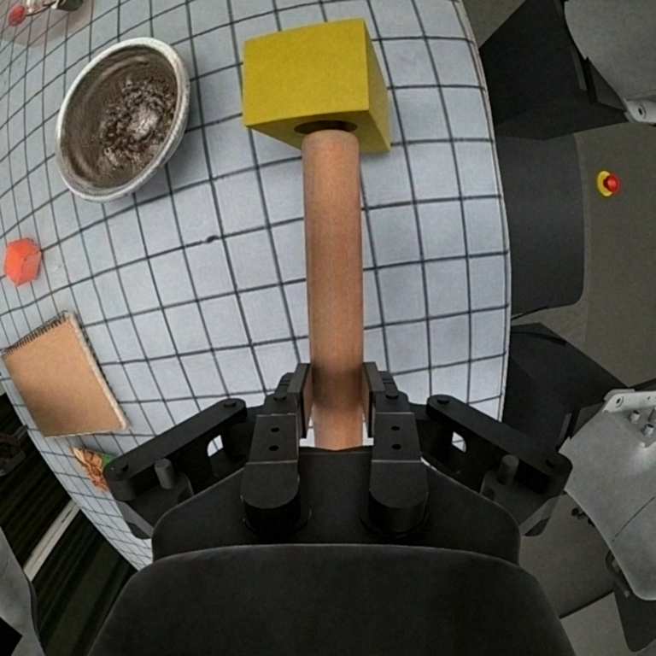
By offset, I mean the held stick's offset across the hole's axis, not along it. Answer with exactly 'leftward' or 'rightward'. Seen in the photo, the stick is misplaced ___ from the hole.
rightward
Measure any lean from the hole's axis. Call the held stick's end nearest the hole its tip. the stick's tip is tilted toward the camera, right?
no
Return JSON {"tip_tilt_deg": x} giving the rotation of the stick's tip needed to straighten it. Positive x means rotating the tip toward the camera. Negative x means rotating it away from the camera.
{"tip_tilt_deg": 8}
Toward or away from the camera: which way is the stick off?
Toward the camera
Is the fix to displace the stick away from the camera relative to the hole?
Yes
